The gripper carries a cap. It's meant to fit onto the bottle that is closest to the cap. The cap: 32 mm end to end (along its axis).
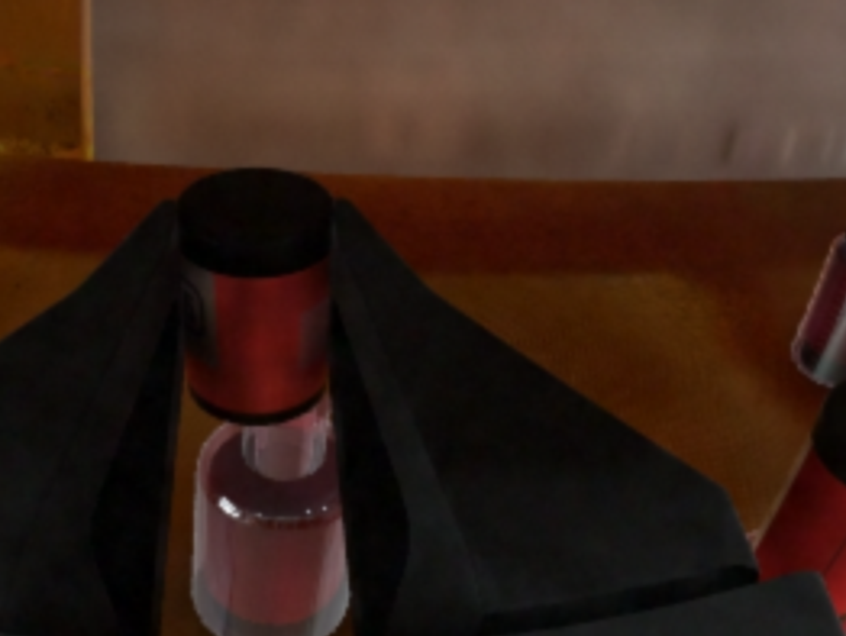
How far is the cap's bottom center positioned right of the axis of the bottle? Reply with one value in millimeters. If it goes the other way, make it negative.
-5.0
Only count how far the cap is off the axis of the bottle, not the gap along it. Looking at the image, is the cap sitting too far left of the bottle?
Yes
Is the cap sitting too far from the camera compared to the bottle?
Yes
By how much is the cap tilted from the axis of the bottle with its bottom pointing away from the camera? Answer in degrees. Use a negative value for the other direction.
2
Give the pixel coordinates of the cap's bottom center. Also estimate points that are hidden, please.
[257, 378]
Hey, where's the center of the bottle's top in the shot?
[288, 400]
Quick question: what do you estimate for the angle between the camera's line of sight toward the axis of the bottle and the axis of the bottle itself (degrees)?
49
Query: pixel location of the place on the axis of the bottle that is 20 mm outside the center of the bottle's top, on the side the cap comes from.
[297, 294]
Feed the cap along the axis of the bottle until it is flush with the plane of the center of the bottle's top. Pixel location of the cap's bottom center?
[256, 388]
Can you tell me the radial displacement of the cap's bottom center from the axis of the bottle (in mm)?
5.5
